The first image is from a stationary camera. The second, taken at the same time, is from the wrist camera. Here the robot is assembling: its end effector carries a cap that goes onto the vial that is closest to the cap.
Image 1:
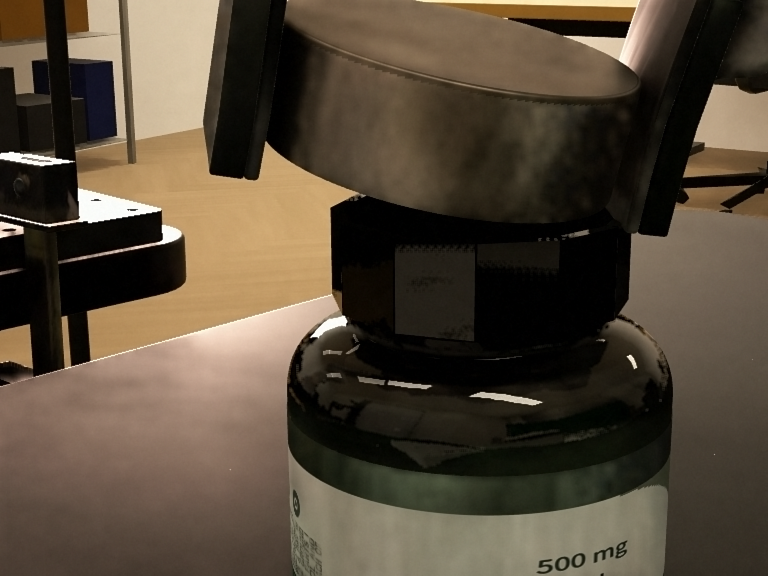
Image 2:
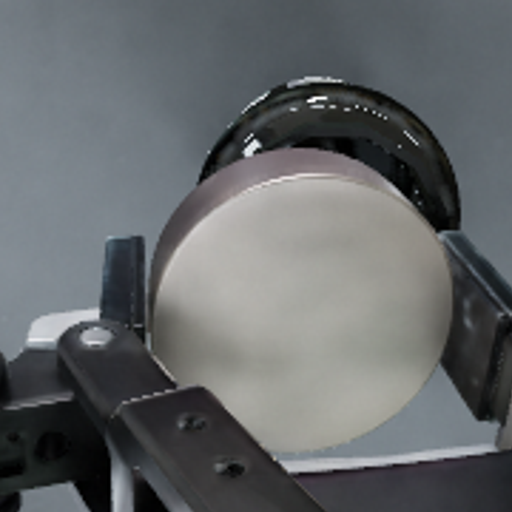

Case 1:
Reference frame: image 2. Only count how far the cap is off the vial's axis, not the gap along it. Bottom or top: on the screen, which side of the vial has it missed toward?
bottom
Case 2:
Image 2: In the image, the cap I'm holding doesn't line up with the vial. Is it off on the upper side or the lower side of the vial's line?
lower
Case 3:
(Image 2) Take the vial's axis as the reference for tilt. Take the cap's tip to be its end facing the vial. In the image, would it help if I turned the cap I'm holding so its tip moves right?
Yes
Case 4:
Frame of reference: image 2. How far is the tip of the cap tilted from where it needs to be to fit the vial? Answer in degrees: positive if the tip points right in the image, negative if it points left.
-10°
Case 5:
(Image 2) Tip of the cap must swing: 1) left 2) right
2
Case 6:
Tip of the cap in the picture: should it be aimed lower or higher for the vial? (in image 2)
lower
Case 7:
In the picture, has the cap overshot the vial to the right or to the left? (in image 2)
It has overshot to the left.
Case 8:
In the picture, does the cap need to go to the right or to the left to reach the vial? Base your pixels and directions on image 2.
It needs to go to the right.
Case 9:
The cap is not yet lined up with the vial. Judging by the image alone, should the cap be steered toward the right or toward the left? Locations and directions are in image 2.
Toward the right
